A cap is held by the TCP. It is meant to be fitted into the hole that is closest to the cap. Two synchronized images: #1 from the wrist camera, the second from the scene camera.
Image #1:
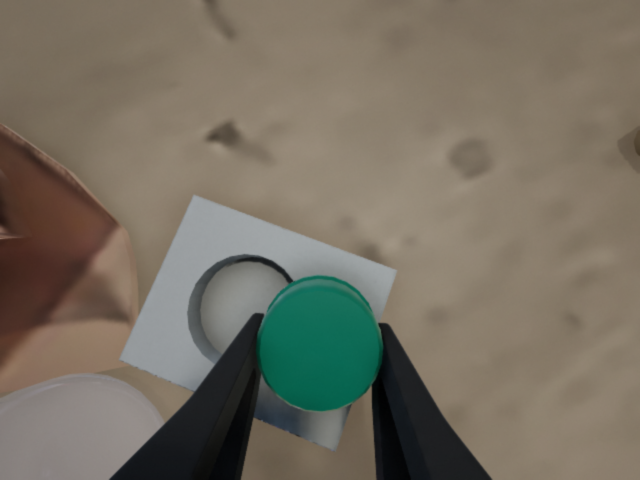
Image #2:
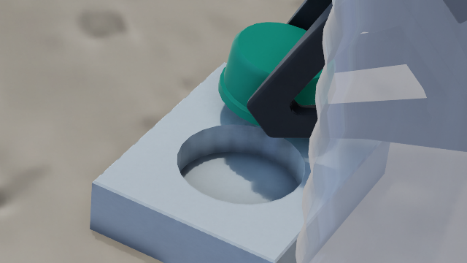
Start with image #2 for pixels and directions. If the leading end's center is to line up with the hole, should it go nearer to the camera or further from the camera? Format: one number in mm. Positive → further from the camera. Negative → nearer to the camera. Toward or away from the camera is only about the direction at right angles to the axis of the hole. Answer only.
-27
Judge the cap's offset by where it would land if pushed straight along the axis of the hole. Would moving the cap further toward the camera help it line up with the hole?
Yes
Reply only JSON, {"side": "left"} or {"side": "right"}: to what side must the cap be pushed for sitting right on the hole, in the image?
{"side": "left"}
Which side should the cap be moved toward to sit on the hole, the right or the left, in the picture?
left
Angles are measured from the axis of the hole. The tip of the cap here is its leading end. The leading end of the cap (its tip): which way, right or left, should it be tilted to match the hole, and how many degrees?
Right, 8°
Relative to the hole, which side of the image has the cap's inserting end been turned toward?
Left
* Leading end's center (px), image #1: (319, 330)
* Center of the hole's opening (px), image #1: (244, 311)
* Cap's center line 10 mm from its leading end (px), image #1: (319, 340)
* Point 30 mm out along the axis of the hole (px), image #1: (213, 321)
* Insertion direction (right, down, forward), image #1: [0.02, 0.15, 0.99]
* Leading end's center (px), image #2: (272, 96)
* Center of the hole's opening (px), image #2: (241, 163)
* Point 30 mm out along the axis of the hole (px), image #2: (249, 87)
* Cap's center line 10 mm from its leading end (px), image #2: (279, 72)
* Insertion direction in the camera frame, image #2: [-0.09, 0.80, 0.60]
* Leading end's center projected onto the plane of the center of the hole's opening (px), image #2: (269, 116)
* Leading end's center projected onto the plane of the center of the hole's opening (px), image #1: (320, 326)
